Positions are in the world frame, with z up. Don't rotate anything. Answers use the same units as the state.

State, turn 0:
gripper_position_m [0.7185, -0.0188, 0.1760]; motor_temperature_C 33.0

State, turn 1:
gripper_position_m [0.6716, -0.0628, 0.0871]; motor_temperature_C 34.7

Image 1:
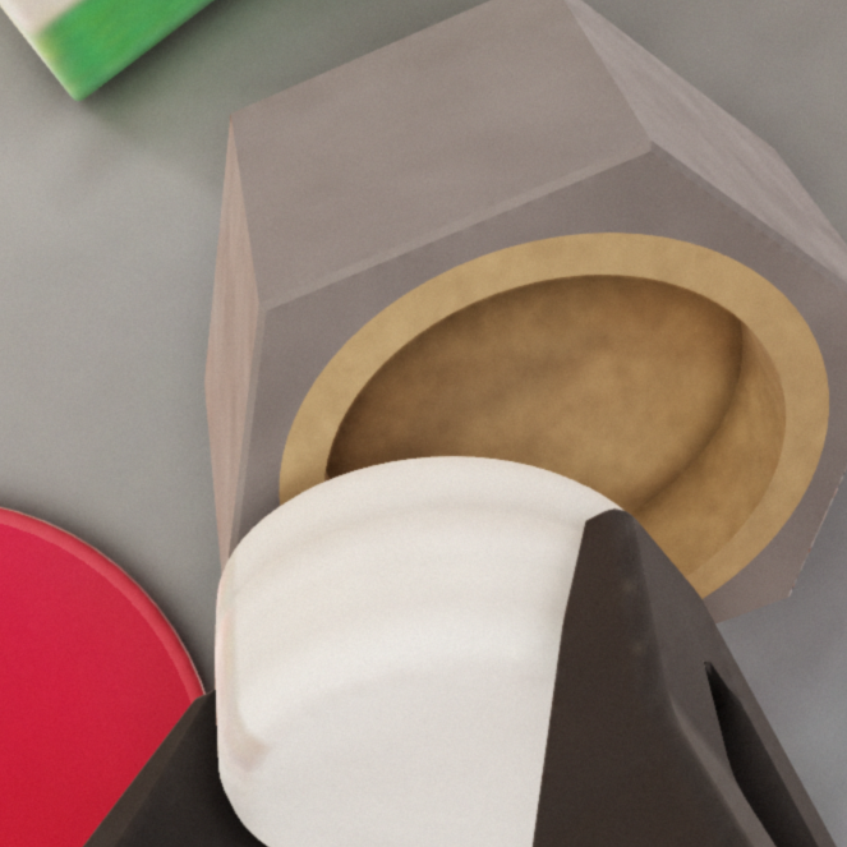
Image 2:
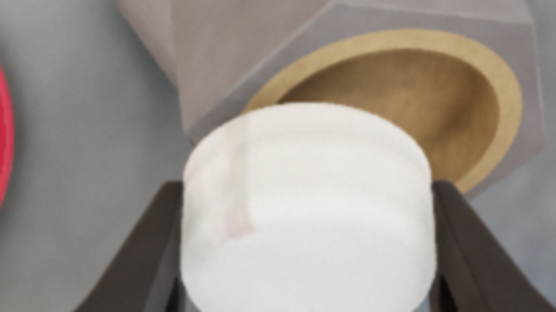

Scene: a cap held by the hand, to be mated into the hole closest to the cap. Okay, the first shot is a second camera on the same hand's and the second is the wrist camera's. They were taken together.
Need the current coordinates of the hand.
[0.6716, -0.0628, 0.0871]
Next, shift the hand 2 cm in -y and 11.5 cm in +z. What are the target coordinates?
[0.6716, -0.0828, 0.2021]
